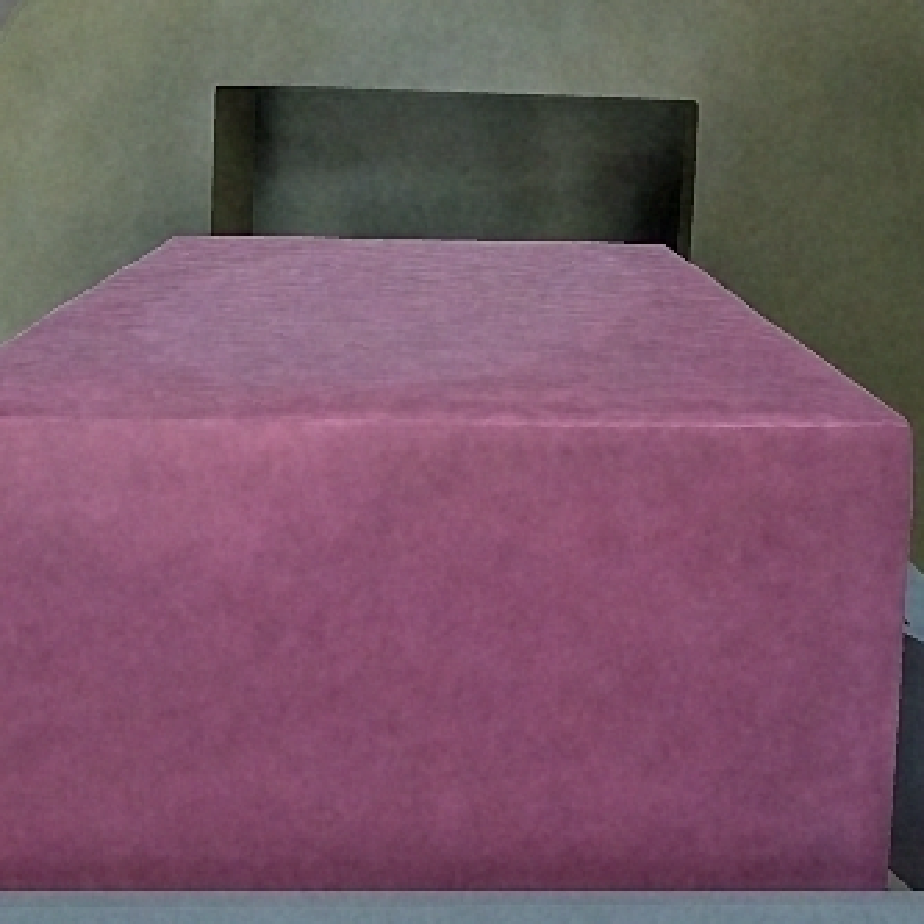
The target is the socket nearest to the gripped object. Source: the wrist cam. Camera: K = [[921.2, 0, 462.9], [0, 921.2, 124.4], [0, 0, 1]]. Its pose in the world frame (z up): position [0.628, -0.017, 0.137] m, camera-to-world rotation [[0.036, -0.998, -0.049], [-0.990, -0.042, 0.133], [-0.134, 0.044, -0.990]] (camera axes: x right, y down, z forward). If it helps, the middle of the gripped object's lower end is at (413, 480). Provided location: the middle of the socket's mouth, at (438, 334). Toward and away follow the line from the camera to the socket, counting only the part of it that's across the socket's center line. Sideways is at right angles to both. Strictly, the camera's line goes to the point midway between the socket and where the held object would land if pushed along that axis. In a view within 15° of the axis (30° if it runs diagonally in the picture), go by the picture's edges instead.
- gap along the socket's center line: 7 mm
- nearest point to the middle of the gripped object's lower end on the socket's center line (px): (428, 350)
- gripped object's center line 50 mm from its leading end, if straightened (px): (272, 800)
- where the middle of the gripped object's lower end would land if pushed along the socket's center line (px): (423, 456)

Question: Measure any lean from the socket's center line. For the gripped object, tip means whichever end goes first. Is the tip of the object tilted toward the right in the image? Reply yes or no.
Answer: no

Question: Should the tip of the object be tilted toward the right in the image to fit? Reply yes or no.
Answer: yes

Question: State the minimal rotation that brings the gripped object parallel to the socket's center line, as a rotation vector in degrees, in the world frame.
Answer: [-10, 0, 0]

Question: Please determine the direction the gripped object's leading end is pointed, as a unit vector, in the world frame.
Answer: [0.00, 0.17, -0.99]

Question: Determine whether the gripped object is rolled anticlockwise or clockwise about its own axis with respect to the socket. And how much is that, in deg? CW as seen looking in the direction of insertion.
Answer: anticlockwise, 1 degree

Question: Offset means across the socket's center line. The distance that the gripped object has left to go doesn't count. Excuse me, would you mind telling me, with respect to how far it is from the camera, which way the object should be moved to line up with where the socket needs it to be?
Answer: Nearer the camera

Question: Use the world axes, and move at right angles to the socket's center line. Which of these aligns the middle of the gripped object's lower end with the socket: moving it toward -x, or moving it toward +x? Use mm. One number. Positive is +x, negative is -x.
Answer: 16

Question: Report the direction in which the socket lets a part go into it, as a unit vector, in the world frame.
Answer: [0.00, 0.00, -1.00]
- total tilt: 10 degrees
